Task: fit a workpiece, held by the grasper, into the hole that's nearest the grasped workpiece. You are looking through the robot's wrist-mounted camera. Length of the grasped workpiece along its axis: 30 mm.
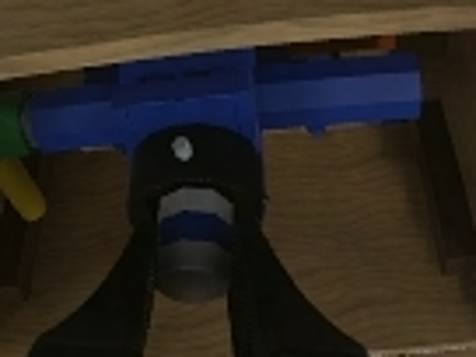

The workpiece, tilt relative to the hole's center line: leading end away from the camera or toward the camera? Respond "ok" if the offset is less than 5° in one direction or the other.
ok

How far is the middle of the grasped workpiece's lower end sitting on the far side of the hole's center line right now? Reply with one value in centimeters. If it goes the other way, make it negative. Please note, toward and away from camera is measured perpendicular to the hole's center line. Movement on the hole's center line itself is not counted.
-1.05

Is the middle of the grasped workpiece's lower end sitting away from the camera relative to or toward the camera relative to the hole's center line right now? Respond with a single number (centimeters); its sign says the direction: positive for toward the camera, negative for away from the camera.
1.05
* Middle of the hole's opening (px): (195, 220)
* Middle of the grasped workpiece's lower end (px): (195, 204)
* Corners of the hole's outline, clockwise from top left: (143, 197), (232, 190), (243, 241), (162, 246)
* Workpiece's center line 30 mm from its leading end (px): (192, 289)
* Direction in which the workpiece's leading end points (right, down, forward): [0.06, -0.81, 0.59]
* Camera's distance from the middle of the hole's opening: 21.0 cm
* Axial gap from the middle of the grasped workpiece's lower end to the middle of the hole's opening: 0.07 cm
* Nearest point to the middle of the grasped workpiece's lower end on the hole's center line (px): (195, 222)
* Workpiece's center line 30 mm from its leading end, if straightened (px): (192, 290)
